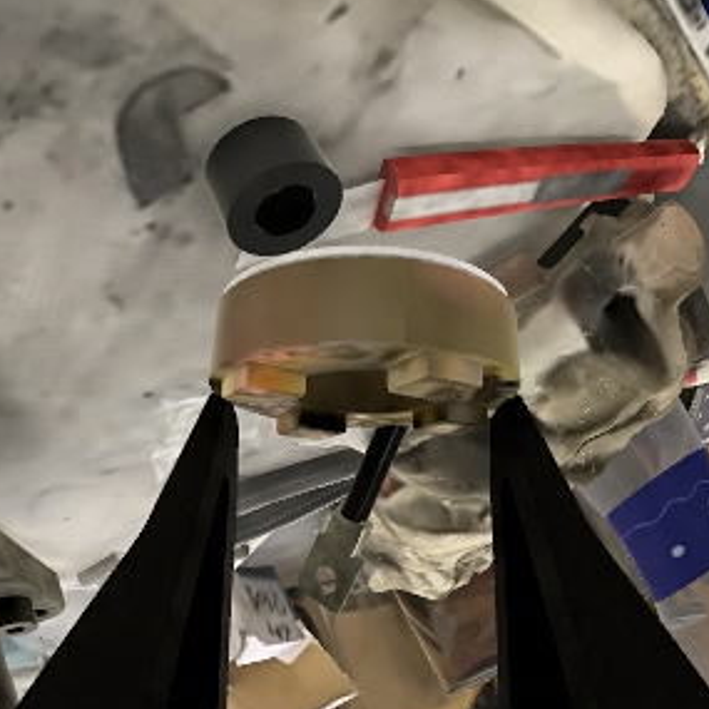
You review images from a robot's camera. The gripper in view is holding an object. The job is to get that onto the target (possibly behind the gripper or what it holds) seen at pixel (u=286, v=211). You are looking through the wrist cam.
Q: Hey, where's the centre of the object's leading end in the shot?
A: (365, 314)

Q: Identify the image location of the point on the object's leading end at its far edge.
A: (395, 358)

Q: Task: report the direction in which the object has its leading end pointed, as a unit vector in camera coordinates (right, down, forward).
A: [0.01, -0.93, 0.38]

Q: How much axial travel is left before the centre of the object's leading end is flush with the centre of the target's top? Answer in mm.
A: 31.0 mm

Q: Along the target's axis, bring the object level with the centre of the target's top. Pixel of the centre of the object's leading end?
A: (302, 204)

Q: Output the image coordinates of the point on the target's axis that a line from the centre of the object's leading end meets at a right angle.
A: (347, 322)

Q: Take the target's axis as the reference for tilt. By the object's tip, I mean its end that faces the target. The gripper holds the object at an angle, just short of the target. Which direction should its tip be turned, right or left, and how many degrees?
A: Left, 28 degrees

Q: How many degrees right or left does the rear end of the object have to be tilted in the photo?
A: 28° right.

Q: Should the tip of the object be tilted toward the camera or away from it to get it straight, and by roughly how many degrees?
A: Away from the camera, 6°

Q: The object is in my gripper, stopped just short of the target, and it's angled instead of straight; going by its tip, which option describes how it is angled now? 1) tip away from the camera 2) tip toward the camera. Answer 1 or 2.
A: 2
